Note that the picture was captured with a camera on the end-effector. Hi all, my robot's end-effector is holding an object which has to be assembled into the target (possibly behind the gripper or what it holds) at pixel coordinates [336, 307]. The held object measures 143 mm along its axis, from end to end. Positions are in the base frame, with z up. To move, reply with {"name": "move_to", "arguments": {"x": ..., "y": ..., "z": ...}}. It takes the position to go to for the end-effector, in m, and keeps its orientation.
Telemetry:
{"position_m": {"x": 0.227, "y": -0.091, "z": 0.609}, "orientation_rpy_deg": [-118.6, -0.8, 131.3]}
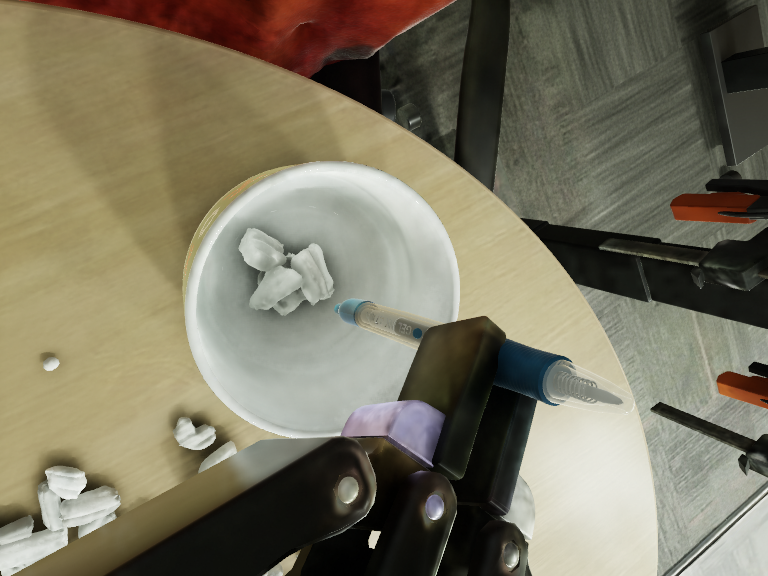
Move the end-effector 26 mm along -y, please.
{"name": "move_to", "arguments": {"x": 0.227, "y": -0.117, "z": 0.609}}
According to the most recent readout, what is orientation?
[-118.6, -0.8, 131.3]
